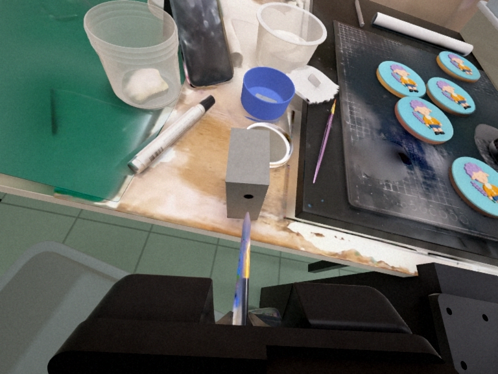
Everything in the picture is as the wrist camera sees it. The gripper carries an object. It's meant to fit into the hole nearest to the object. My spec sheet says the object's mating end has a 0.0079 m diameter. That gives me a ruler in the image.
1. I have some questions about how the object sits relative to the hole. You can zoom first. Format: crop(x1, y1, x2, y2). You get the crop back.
crop(190, 170, 290, 270)
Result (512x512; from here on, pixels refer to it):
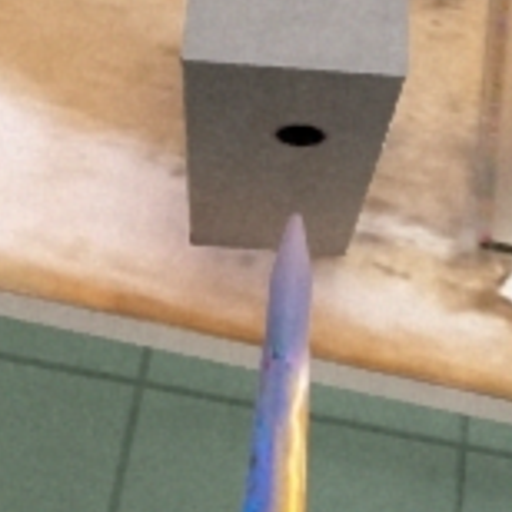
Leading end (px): (295, 216)
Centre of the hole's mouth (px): (300, 135)
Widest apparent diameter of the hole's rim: 49 px
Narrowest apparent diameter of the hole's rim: 21 px
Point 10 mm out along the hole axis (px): (297, 190)
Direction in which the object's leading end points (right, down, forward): [0.06, -0.88, 0.46]
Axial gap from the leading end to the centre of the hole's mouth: 16.5 mm
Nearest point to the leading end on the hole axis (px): (295, 226)
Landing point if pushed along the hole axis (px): (300, 124)
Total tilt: 1°
